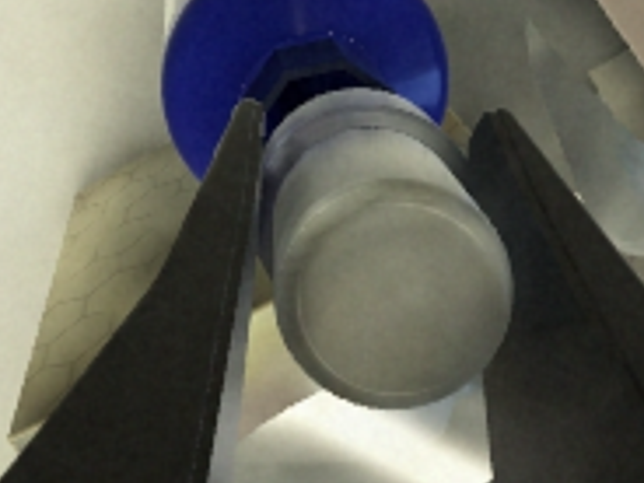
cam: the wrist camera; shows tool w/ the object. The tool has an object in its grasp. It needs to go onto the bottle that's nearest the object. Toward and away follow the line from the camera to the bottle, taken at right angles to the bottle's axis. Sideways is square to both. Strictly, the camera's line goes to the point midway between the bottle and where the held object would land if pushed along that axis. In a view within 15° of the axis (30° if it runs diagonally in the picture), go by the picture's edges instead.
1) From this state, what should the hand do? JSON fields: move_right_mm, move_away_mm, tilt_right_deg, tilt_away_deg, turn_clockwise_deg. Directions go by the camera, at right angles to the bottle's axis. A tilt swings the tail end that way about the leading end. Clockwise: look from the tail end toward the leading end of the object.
{"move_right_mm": -0.6, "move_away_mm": -5.3, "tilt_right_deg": 1, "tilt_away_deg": 11, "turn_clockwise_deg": 0}
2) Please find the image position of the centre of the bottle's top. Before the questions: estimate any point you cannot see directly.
(327, 136)
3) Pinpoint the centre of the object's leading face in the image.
(356, 190)
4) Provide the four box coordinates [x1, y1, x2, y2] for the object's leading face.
[255, 88, 458, 288]
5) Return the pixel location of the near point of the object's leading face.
(314, 97)
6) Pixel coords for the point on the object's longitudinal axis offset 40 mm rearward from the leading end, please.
(390, 278)
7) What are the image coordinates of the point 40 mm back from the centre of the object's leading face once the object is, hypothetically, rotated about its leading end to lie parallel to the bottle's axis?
(424, 336)
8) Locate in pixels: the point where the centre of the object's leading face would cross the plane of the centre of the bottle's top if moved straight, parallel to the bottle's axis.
(344, 164)
